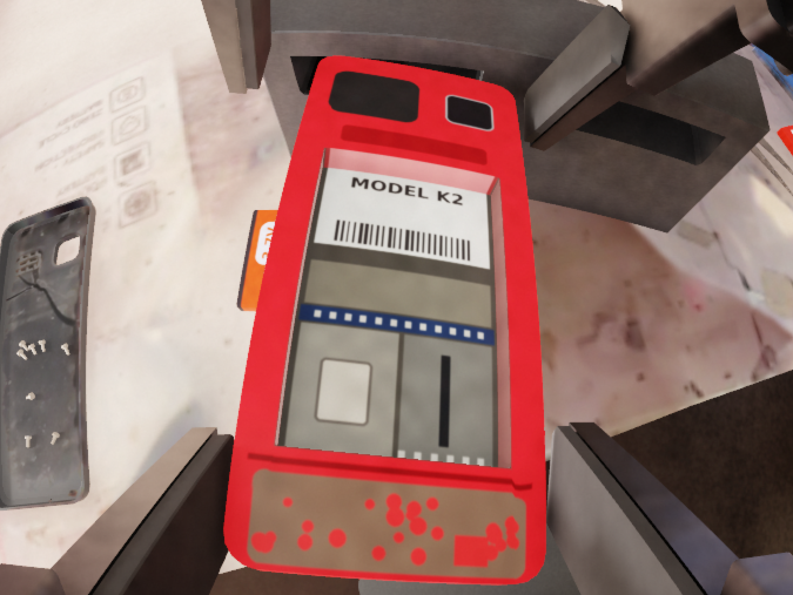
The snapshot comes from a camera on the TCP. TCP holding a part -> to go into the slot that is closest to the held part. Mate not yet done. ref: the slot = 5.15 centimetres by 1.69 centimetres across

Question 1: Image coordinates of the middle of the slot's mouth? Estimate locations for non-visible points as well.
(385, 80)

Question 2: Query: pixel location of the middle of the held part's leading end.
(414, 86)

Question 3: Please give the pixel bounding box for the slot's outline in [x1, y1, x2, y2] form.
[290, 56, 483, 110]

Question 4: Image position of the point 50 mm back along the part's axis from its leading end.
(404, 233)

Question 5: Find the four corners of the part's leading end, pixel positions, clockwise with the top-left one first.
(327, 54), (507, 87), (492, 122), (323, 92)

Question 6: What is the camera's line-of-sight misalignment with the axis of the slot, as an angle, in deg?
46.7 deg

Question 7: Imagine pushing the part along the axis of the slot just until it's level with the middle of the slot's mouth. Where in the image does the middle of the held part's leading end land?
(420, 58)

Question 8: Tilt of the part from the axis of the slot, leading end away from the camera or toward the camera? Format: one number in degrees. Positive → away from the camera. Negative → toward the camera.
12.6

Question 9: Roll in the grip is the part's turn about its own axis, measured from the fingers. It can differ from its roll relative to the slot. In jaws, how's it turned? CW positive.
+10.3°

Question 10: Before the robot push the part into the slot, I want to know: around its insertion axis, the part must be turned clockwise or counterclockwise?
Counterclockwise

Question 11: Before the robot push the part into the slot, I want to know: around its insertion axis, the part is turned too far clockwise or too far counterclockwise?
Too far clockwise

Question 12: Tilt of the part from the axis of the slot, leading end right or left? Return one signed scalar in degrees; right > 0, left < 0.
-3.7

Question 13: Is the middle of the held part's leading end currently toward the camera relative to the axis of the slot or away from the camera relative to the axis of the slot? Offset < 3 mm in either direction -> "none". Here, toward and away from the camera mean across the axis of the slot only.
toward

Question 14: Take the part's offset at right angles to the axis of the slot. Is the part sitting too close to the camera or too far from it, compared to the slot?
Too close
